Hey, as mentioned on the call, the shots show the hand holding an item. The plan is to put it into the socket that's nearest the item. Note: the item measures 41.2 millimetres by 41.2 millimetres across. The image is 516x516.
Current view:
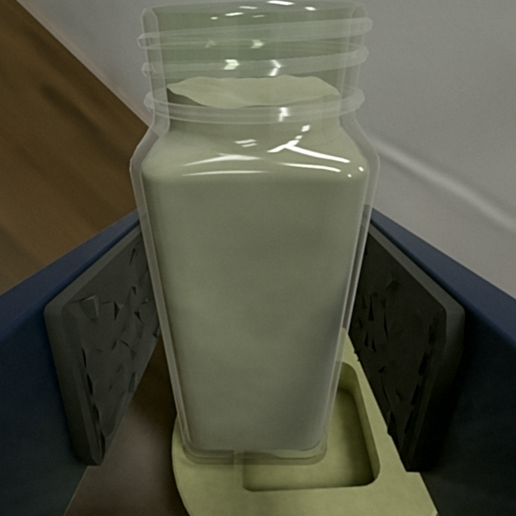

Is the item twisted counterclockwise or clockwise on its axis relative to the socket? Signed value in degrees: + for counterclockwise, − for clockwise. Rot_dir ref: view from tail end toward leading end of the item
0

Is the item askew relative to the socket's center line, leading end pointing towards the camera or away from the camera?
towards

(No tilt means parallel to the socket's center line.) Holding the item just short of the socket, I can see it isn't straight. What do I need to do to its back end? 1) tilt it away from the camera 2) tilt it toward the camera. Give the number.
2

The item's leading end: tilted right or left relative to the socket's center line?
left

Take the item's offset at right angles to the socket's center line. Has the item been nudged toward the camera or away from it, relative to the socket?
Away from it

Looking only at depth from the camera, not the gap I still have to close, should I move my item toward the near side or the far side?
Toward the near side.

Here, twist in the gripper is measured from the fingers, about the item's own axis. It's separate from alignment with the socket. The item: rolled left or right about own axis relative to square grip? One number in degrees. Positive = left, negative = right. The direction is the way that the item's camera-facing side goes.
-1
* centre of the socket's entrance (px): (299, 418)
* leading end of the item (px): (254, 401)
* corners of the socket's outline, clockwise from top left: (237, 369), (353, 359), (386, 485), (232, 492)
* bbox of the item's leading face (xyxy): [178, 354, 330, 465]
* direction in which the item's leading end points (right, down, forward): [0.02, 0.82, 0.57]
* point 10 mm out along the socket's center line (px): (297, 401)
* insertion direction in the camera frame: [0.17, 0.75, 0.64]
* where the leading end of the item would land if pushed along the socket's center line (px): (257, 414)
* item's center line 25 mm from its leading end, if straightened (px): (240, 352)
